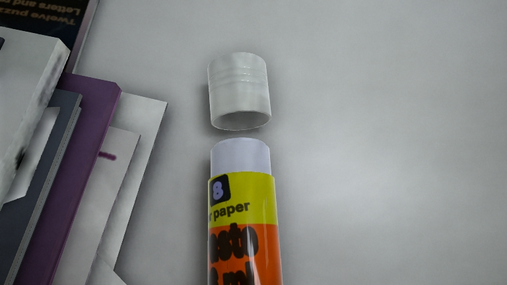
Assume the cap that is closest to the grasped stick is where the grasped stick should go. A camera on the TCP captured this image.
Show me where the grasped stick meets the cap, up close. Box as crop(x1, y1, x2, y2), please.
crop(130, 25, 390, 285)
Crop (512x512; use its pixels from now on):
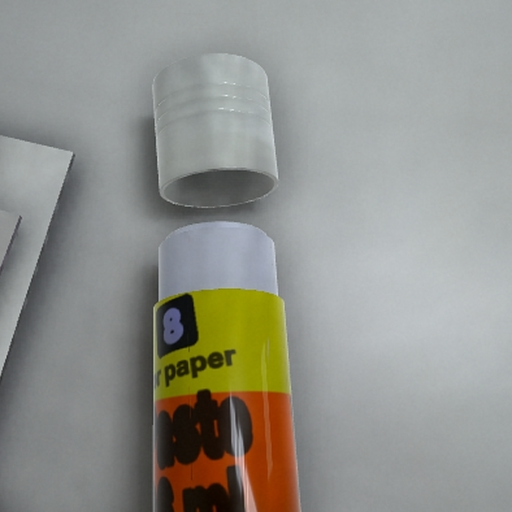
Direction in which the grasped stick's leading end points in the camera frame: [-0.05, -0.93, 0.37]

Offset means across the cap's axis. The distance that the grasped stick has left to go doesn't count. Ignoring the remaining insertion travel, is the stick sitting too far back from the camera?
No.

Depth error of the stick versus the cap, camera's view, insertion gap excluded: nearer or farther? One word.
nearer

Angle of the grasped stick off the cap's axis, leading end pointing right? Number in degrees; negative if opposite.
2.4

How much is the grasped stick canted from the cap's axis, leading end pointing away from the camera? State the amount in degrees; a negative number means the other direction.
6.9
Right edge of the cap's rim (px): (274, 185)
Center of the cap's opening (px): (219, 189)
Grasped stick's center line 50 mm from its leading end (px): (225, 469)
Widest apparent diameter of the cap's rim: 112 px
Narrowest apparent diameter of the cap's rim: 36 px
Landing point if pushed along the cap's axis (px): (211, 187)
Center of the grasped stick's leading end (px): (216, 240)
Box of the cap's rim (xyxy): [163, 169, 275, 206]
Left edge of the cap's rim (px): (163, 194)
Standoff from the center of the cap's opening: 1.30 cm
